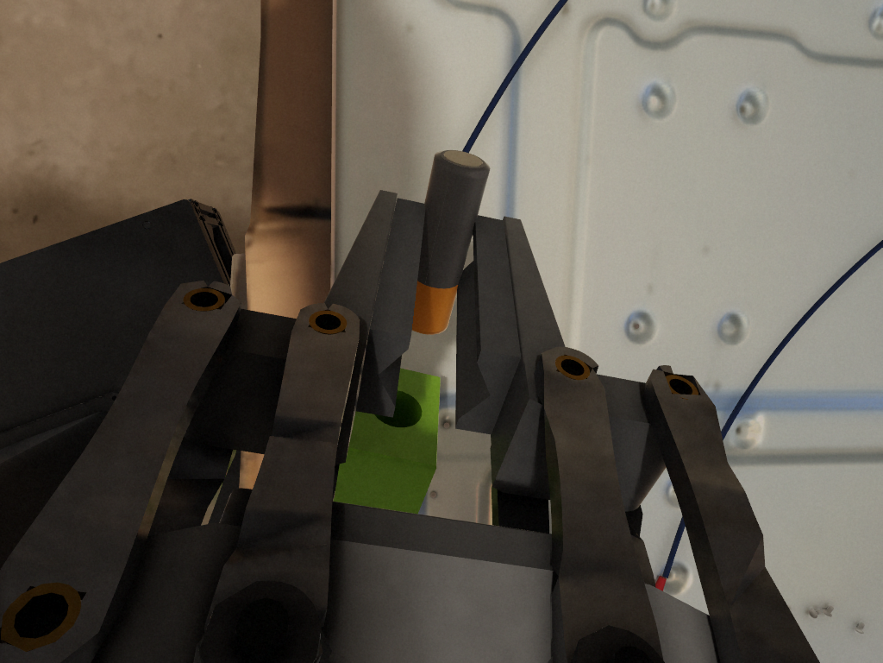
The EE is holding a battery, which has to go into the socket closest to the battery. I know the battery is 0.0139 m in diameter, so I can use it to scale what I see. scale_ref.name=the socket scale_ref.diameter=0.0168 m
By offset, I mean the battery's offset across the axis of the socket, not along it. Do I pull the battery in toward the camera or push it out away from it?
Pull it in toward the camera, 2.2 mm.
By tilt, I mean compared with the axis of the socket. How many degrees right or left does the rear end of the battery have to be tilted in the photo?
3° right.
